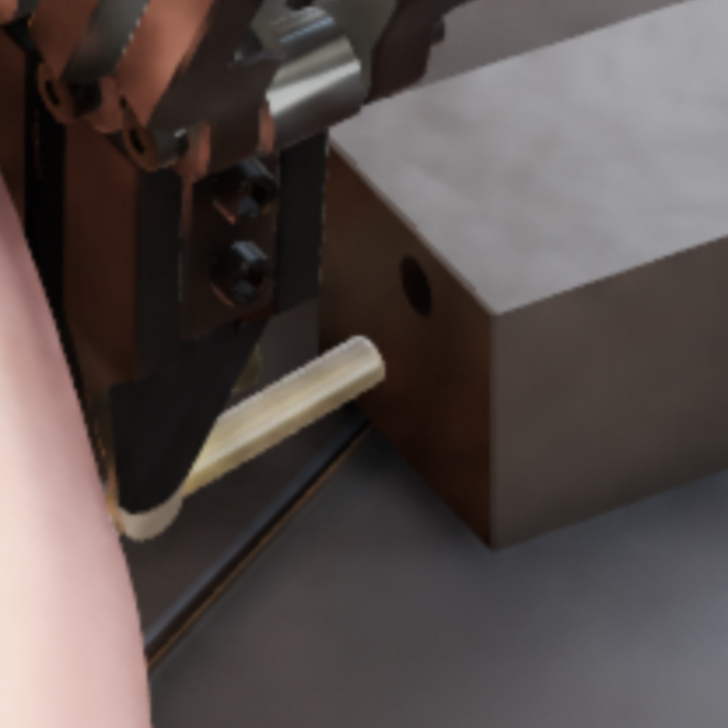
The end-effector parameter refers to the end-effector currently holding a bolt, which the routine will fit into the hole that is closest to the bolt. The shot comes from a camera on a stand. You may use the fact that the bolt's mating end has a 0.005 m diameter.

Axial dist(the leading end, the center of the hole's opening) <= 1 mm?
no
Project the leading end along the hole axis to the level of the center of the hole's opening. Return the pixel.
(439, 333)
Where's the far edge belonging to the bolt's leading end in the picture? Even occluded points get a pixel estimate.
(362, 359)
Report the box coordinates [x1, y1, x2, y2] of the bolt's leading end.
[356, 334, 386, 379]
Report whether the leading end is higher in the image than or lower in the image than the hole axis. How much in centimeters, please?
lower, 0.51 cm
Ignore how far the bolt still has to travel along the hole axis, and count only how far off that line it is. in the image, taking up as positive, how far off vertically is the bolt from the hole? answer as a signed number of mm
-5.1 mm
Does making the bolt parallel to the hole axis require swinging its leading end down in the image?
yes
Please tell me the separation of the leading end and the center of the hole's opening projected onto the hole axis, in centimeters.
0.75 cm
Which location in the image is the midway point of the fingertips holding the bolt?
(132, 527)
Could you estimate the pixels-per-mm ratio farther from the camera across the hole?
4.0
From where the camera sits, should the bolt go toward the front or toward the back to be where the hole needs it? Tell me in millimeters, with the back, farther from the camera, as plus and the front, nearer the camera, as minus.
+1.8 mm
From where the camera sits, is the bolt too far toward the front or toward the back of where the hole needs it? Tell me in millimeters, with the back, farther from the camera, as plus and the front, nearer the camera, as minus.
-1.8 mm
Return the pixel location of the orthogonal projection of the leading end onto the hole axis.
(348, 309)
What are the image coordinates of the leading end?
(371, 356)
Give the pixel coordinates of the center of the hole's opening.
(416, 286)
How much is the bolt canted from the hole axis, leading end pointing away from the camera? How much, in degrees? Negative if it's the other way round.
0
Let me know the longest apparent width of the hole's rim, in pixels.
65 px
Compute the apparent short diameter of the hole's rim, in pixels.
25 px
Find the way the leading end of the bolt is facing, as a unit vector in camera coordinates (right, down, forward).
[0.80, -0.47, 0.38]
